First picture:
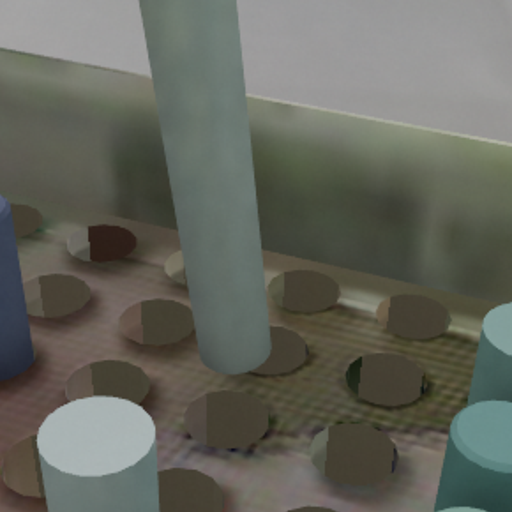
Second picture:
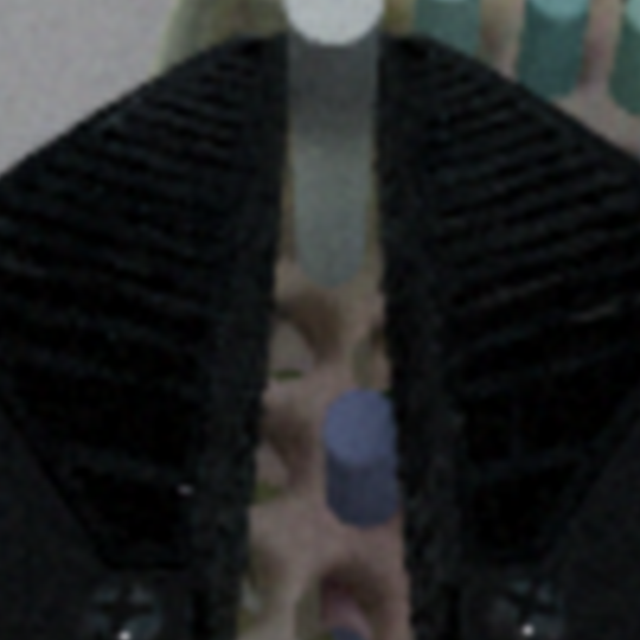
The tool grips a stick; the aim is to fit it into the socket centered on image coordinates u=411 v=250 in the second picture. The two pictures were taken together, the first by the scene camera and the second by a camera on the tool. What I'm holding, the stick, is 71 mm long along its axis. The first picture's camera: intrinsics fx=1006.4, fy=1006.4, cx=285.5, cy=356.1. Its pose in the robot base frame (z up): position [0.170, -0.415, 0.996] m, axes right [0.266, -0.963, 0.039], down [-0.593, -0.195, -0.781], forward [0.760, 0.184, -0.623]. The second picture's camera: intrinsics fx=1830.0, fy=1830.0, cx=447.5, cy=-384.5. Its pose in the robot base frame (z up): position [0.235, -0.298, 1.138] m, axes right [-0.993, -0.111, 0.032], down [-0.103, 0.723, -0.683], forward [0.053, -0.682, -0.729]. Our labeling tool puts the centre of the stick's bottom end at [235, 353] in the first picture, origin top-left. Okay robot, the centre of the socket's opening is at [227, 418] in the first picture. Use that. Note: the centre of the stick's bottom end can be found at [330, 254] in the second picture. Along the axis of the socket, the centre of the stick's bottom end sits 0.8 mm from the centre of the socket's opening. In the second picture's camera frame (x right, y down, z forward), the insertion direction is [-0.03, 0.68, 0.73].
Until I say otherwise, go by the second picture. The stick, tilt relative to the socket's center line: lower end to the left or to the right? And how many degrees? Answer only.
Left, 1.2 degrees
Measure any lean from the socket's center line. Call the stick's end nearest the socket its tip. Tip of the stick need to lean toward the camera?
Yes
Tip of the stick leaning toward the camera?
No
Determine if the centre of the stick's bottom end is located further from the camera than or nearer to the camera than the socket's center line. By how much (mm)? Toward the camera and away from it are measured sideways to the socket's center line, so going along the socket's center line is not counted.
Nearer, 0.8 mm
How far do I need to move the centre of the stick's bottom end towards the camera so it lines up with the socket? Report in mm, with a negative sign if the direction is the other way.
-0.8
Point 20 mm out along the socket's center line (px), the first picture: [227, 253]
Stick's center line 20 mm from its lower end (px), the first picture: [214, 193]
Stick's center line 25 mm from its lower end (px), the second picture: [331, 180]
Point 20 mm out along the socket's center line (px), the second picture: [414, 173]
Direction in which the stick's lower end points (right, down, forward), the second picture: [-0.06, 0.60, 0.80]
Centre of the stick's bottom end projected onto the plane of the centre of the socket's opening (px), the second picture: [330, 257]
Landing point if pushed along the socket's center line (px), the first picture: [235, 359]
